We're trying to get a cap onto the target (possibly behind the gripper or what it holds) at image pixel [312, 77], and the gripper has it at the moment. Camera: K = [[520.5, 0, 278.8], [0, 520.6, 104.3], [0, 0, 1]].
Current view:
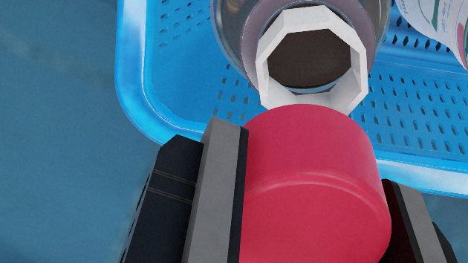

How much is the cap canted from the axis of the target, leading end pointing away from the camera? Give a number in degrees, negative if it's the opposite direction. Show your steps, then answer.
Leading end at (300, 165)
20 mm back along its center line: (305, 240)
If it were straight, that would be at (304, 222)
The difference has a component of 19.8 px farther from the camera
At about 4.97 px/mm, that's 19.8 / 4.97 = 4.0 mm
Its rear end leans asin(4.0 / 20) = 12° that way, so its leading end points closer to the camera
=> -12

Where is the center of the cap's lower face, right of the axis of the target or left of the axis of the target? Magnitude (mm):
left, 4.6 mm

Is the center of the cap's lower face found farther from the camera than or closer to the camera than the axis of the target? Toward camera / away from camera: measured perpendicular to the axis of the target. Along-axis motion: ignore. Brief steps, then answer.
Leading end at (300, 165), target at (312, 77)
Gap along the axis ≈ 10.5 mm
Pushed straight on, it lands at (298, 143)
Its miss has a component of 63.8 px farther from the camera
Scale that way ≈ 4.27 px/mm
Offset = 63.8 / 4.27 = 14.9 mm
=> farther
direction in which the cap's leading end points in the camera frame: [-0.01, -0.54, 0.84]
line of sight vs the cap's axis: 40°
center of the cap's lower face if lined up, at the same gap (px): (315, 94)
